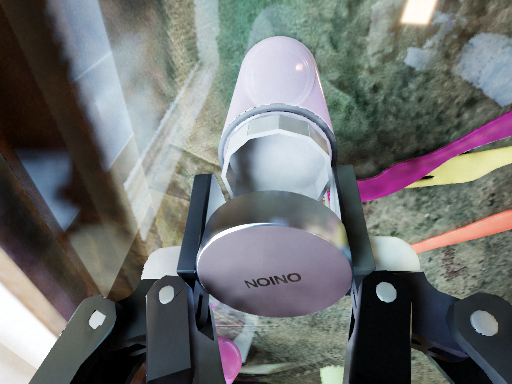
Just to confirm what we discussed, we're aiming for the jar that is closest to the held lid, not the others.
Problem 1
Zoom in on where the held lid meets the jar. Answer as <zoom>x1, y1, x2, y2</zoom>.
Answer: <zoom>150, 50, 430, 330</zoom>
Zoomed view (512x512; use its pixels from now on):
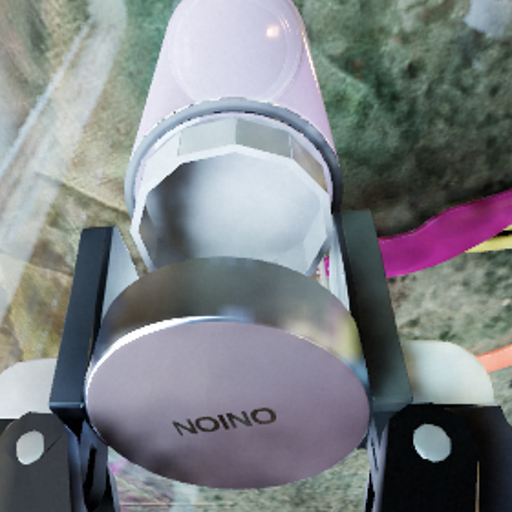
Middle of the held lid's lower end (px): [227, 355]
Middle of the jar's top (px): [231, 234]
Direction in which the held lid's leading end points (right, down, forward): [0.08, -0.64, 0.77]
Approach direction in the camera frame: [0.06, -0.67, 0.74]
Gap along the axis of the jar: 20.7 mm
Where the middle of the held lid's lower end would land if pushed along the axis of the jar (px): [229, 270]
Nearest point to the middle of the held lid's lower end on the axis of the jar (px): [230, 318]
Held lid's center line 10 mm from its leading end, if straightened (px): [226, 407]

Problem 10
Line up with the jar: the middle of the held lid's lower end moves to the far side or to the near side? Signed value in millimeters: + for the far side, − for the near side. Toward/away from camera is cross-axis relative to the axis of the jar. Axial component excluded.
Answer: -9.3

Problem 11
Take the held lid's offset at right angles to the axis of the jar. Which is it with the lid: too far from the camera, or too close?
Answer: Too far from the camera, 9.3 mm.

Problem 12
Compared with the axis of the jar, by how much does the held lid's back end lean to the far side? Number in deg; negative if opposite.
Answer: -3

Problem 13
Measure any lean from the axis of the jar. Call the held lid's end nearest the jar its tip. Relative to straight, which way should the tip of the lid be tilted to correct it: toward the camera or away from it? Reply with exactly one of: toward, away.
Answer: toward

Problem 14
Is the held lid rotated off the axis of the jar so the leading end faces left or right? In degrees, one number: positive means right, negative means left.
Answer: 1
